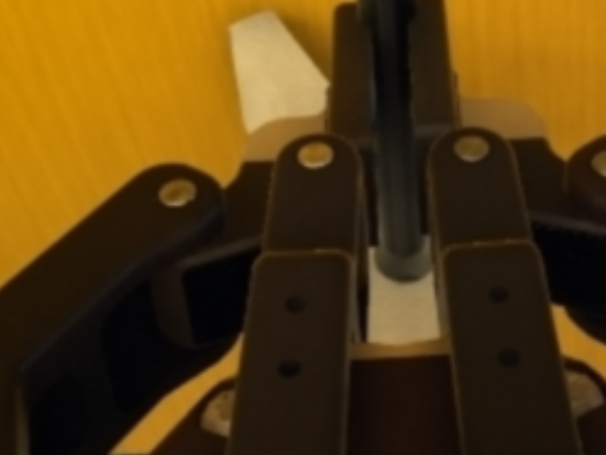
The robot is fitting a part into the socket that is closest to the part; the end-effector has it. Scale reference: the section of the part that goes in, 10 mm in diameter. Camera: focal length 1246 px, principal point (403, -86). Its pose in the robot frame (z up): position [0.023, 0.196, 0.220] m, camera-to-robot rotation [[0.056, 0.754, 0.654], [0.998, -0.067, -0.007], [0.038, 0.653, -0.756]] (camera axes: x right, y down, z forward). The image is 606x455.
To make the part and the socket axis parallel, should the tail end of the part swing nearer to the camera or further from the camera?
further

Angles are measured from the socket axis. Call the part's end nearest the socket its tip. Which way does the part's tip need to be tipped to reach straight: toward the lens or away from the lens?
Toward the lens, by 3.8°.

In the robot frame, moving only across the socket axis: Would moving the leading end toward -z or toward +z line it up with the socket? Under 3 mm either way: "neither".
neither

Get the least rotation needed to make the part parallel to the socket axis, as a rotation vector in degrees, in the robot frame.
[0, -4, -1]

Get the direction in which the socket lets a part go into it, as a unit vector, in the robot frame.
[1.00, -0.04, 0.00]

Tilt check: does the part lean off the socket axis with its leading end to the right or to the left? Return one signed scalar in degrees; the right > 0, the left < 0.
1.2

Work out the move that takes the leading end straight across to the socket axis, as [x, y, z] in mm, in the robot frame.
[0.0, 0.1, 1.6]

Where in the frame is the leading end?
(404, 241)

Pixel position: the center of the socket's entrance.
(405, 255)

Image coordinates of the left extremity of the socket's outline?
(373, 256)

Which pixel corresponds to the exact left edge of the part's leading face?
(381, 242)

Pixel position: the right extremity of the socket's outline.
(437, 254)

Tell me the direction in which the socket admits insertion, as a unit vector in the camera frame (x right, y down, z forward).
[0.02, 0.76, 0.65]

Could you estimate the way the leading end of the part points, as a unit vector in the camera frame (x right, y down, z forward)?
[0.04, 0.71, 0.70]

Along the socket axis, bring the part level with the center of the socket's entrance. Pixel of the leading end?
(404, 248)
